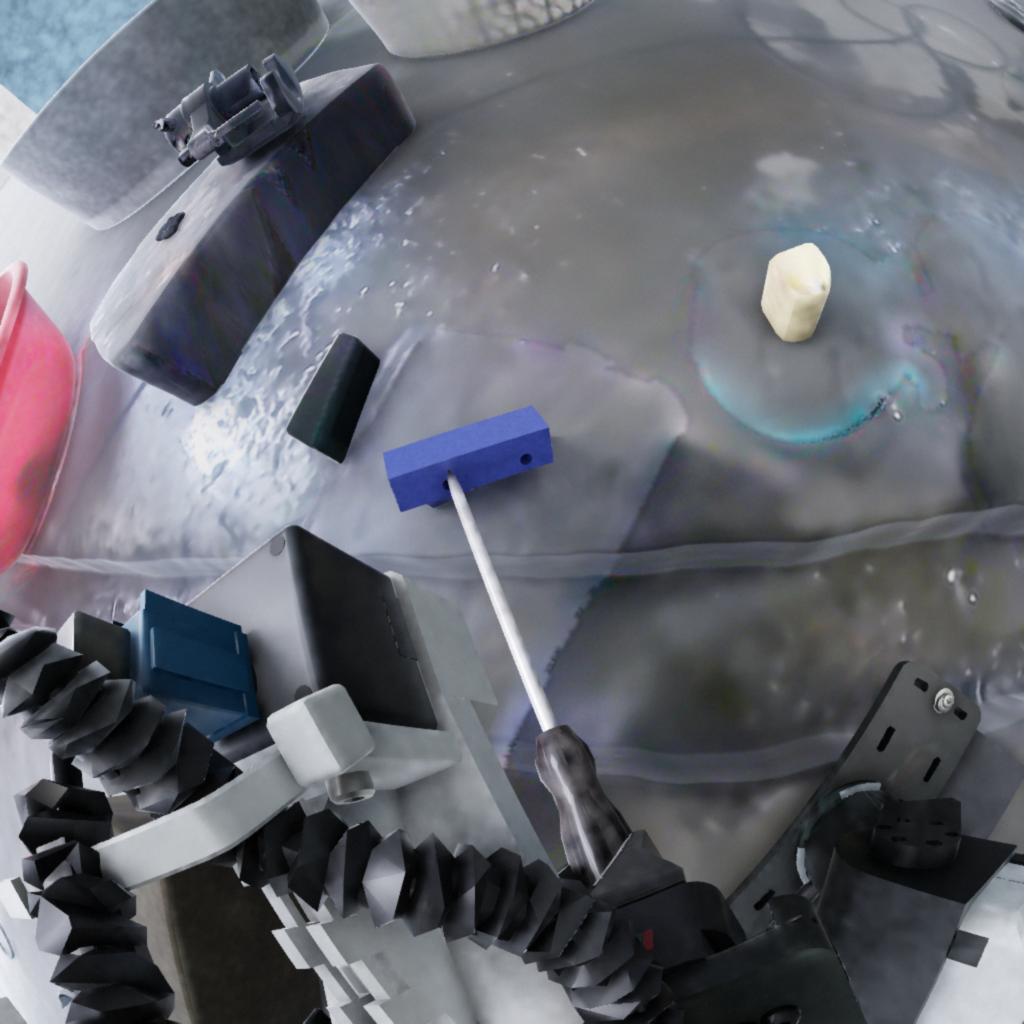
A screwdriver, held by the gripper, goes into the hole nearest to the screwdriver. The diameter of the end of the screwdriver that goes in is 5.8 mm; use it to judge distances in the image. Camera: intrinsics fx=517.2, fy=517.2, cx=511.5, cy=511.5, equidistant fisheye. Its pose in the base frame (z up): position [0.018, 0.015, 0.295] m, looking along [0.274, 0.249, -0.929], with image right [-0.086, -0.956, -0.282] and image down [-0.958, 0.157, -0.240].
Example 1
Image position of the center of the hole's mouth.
(448, 484)
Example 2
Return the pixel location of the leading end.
(448, 470)
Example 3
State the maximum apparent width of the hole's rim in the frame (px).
13
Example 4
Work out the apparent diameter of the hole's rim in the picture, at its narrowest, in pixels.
11
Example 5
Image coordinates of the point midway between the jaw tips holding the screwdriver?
(612, 859)
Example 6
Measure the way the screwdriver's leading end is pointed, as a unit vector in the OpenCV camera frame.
[-0.33, -0.69, 0.65]
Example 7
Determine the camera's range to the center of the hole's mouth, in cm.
26.6 cm
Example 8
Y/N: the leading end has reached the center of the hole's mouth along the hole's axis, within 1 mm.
Yes
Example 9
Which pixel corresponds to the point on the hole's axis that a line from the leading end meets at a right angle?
(449, 485)
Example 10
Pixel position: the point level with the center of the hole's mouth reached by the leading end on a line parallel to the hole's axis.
(448, 469)
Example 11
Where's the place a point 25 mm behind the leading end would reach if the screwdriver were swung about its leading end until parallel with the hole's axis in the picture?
(459, 498)
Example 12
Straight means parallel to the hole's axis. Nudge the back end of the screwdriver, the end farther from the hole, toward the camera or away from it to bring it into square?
Toward the camera
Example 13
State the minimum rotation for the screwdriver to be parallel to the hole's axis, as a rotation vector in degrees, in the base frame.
[-2, 8, 2]
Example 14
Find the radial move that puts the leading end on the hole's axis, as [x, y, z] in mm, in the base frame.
[-5.3, 2.9, -6.6]
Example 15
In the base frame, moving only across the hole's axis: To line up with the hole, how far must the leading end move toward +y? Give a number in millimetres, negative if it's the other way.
2.9
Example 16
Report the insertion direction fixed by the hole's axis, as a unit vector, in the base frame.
[0.79, 0.38, -0.48]
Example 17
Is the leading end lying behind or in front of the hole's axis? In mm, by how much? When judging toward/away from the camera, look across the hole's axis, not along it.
8.6 mm in front
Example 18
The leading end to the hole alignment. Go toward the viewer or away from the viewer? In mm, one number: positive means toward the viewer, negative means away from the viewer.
-8.6
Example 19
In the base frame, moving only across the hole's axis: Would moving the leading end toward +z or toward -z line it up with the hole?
-z
